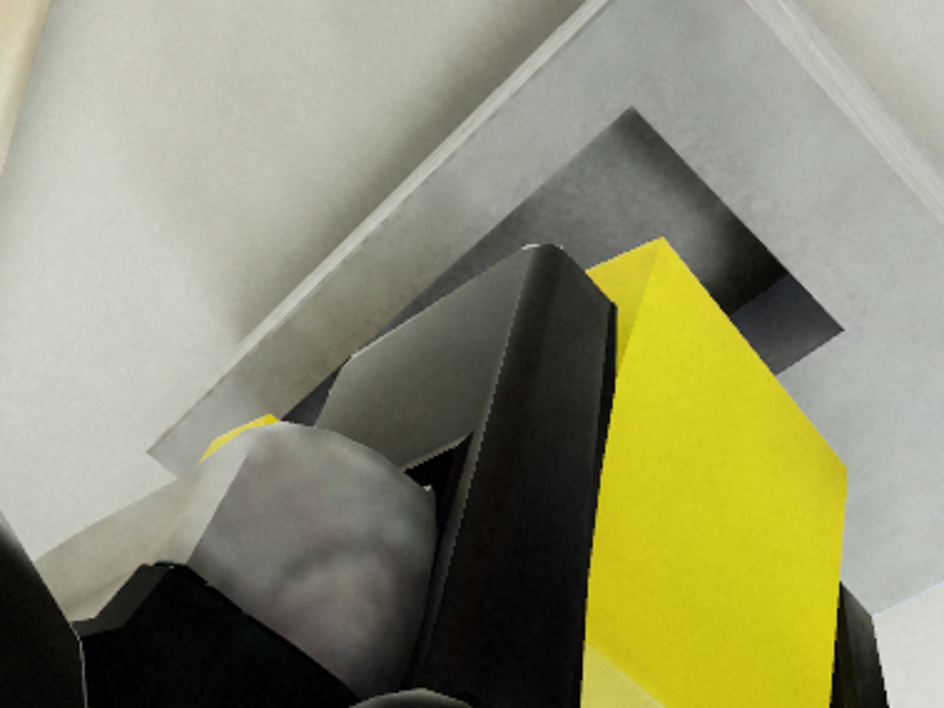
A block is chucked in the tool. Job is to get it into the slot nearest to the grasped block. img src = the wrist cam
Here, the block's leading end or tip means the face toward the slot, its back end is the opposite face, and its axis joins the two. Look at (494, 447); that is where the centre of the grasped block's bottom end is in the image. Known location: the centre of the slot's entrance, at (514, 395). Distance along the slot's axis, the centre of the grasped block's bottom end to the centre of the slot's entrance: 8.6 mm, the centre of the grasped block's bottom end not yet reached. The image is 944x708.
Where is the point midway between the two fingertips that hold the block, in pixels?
(617, 483)
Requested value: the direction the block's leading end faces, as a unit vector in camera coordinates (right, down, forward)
[0.27, -0.66, 0.70]
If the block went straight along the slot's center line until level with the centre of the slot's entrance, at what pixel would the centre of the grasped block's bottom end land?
(513, 398)
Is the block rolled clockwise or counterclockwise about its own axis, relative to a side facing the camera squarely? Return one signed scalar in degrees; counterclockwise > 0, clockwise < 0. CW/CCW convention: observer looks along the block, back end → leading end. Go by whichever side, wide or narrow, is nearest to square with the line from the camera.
-35.0
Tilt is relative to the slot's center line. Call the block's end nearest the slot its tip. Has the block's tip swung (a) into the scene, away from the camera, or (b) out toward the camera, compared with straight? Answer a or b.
b
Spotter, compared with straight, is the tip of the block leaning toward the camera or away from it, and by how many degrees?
Toward the camera, 13.6°
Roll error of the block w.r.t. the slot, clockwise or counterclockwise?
clockwise
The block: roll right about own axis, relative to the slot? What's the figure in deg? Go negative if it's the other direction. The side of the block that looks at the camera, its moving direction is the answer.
9.3
